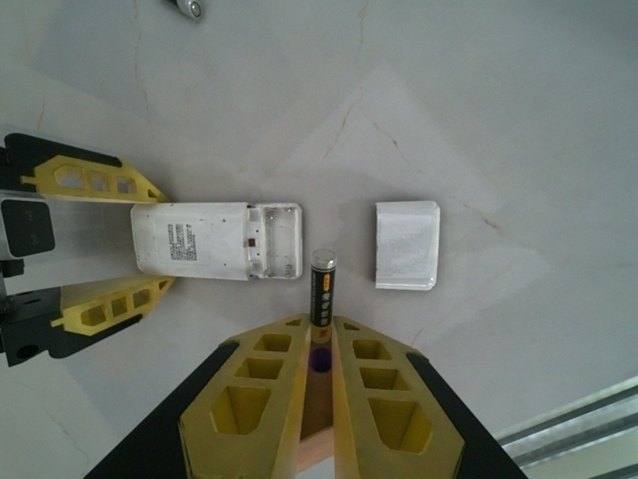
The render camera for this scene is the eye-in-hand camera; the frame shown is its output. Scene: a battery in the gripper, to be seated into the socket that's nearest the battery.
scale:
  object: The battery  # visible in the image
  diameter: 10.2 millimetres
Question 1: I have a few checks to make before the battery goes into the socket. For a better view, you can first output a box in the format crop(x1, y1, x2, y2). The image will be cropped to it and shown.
crop(250, 230, 400, 380)
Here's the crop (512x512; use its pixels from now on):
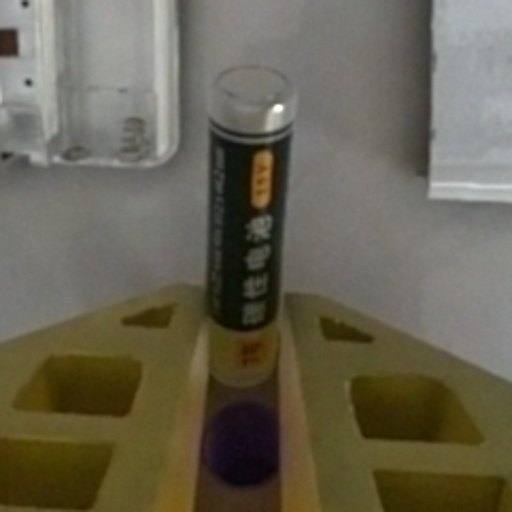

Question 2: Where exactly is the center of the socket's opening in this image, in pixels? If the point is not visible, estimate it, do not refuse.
x=244, y=443

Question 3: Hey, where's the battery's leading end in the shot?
x=239, y=362

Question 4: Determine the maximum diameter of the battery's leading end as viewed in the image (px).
70

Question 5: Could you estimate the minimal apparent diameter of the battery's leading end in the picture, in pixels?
61

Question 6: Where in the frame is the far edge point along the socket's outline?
x=239, y=404

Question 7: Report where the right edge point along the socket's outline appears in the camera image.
x=284, y=436

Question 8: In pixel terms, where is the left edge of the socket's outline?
x=204, y=449

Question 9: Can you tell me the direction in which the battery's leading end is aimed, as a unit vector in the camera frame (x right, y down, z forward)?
[-0.03, 0.92, 0.40]

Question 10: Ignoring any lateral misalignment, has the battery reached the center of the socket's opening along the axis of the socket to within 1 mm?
no

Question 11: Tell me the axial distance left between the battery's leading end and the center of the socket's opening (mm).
16

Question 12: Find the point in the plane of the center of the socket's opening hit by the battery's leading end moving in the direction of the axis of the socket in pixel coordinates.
x=248, y=431

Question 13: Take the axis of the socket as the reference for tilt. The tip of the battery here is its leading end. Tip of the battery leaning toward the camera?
Yes

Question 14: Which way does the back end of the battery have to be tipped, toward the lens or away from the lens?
Toward the lens

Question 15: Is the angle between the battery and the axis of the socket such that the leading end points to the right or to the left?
left

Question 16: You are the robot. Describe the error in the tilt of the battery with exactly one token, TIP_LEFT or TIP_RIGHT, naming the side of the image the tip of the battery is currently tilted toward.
TIP_LEFT

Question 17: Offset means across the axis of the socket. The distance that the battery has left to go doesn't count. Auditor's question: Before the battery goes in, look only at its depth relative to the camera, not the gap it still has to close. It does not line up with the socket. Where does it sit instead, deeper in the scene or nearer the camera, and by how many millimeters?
Deeper in the scene, 2 mm
